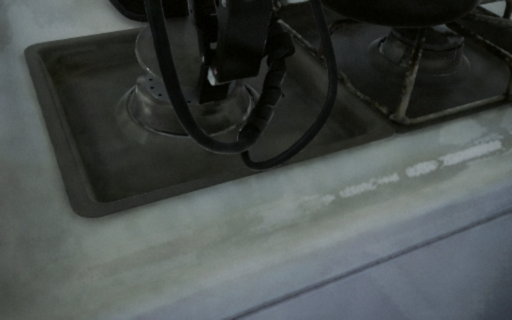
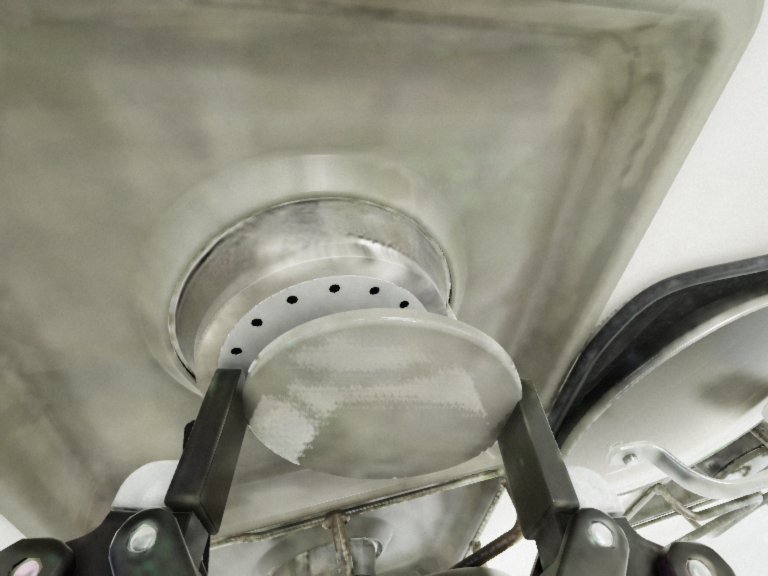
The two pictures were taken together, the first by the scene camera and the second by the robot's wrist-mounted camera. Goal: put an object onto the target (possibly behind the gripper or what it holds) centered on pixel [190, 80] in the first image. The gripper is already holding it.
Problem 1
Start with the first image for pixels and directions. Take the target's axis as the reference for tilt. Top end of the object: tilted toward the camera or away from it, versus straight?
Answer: Toward
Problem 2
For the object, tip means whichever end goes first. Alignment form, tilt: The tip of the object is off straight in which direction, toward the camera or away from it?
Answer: The tip is off straight by 13° away from the camera.
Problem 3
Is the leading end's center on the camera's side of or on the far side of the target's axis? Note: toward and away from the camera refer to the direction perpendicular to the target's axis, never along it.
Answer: Far side
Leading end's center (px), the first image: (190, 54)
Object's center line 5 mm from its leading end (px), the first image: (191, 49)
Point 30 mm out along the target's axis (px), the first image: (189, 43)
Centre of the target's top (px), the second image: (333, 363)
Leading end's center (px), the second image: (382, 404)
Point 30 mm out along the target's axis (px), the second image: (355, 449)
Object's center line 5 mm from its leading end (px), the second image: (382, 419)
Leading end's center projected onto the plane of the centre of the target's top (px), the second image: (370, 368)
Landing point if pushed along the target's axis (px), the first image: (191, 71)
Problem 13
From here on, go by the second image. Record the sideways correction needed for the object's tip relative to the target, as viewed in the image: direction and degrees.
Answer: Left, 15°
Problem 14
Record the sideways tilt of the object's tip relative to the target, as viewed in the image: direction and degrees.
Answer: Right, 15°
